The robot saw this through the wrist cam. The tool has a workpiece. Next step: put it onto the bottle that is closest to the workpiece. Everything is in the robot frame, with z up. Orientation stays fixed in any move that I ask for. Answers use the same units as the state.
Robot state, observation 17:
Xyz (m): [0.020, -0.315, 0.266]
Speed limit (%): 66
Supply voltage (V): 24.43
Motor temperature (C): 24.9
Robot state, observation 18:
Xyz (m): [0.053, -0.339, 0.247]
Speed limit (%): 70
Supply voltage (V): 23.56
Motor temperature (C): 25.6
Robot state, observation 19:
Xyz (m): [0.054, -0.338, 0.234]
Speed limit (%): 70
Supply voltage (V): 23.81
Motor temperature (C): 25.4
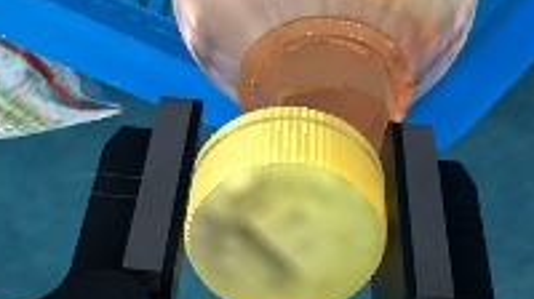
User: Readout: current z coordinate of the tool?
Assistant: 0.234

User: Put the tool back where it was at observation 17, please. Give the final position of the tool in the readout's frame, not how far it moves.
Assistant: [0.020, -0.315, 0.266]

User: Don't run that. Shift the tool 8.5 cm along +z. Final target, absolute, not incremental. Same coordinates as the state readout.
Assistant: [0.054, -0.338, 0.319]

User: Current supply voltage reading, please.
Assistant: 23.81 V
